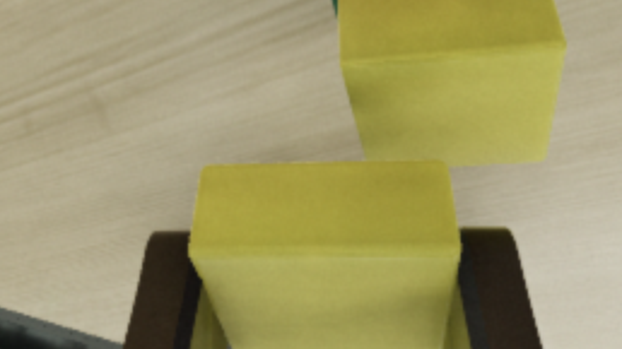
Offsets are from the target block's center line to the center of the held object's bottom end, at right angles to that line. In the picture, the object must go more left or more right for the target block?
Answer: More right
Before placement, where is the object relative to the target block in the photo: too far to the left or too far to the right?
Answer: It's too far to the left.
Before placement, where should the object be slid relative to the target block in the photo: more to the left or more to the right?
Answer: It should be slid more to the right.
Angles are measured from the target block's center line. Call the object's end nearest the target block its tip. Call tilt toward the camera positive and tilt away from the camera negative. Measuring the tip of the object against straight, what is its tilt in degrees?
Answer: -6°
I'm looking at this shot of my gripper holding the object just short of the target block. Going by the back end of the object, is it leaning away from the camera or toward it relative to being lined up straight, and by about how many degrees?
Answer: Toward the camera, 6°
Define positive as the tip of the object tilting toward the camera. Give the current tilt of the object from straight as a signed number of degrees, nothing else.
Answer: -6
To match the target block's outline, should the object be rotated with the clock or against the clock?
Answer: against
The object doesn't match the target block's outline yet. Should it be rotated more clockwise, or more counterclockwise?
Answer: It should be rotated more counterclockwise.
